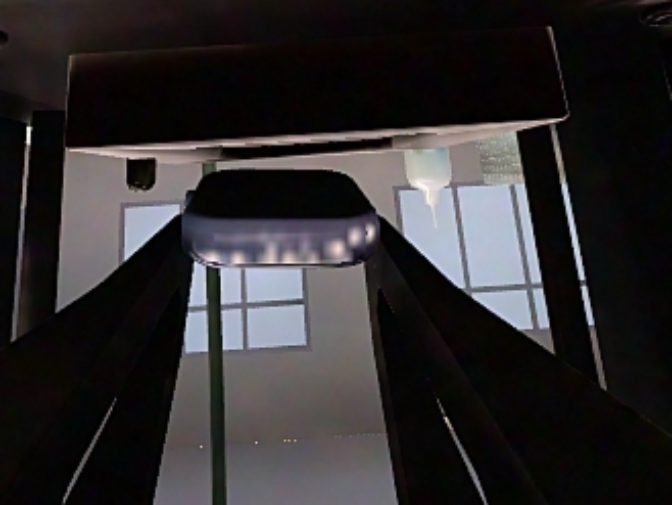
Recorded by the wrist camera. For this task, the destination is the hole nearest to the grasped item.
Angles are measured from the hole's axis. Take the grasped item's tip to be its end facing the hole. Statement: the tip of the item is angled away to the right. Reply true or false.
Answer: true

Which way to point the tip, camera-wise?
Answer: Away from the camera.

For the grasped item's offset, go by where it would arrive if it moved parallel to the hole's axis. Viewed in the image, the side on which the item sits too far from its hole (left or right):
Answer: Left

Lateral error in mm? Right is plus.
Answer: -8 mm

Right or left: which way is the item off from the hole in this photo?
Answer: It's off to the left.
